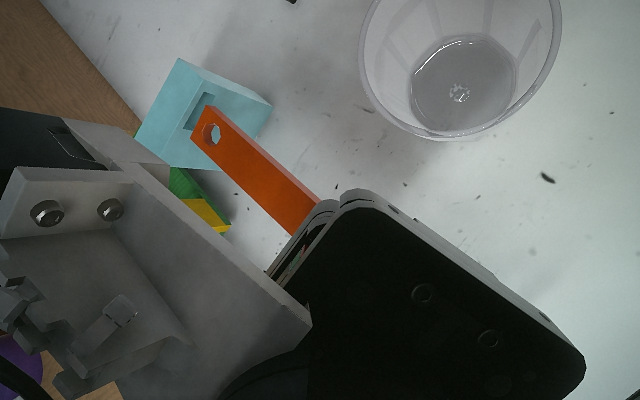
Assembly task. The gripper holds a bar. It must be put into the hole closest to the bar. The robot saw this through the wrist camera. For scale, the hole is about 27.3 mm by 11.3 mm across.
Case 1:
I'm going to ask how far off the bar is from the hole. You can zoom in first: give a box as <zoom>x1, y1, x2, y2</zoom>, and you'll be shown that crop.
<zoom>110, 40, 300, 230</zoom>
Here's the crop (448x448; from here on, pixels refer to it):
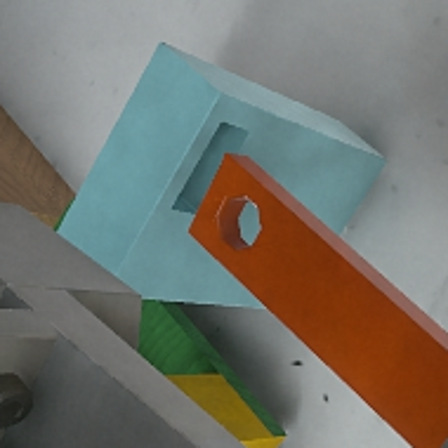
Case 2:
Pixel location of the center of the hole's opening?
(210, 170)
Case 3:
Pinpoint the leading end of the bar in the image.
(217, 194)
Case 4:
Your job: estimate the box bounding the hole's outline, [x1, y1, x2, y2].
[170, 121, 250, 215]
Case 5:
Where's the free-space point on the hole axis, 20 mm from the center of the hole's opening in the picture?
(258, 213)
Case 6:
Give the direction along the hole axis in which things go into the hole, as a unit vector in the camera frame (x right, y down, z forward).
[-0.72, -0.63, 0.29]
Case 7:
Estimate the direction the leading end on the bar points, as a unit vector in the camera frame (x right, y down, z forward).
[-0.71, -0.63, 0.30]
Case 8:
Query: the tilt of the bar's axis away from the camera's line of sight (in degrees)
52 degrees
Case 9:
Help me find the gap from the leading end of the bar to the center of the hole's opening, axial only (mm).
10.8 mm
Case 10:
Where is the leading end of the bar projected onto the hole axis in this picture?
(236, 193)
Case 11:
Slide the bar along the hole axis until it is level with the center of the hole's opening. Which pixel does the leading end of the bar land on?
(190, 170)
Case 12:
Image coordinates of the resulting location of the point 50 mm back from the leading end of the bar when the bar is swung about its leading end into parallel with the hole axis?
(348, 313)
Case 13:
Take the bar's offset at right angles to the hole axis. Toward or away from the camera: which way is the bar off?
Toward the camera
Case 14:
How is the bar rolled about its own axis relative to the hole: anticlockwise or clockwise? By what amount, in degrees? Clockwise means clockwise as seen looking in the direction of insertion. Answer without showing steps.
Anticlockwise, 6 degrees
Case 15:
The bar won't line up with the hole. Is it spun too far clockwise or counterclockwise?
It's spun 6° too far counterclockwise.
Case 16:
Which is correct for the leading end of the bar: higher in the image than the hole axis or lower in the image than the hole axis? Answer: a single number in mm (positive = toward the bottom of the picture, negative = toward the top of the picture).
3.5
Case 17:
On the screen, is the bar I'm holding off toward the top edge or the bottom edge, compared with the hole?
bottom
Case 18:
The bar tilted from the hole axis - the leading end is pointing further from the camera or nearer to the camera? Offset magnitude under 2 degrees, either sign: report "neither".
neither
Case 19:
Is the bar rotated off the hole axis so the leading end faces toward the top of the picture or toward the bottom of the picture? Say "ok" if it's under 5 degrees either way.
ok
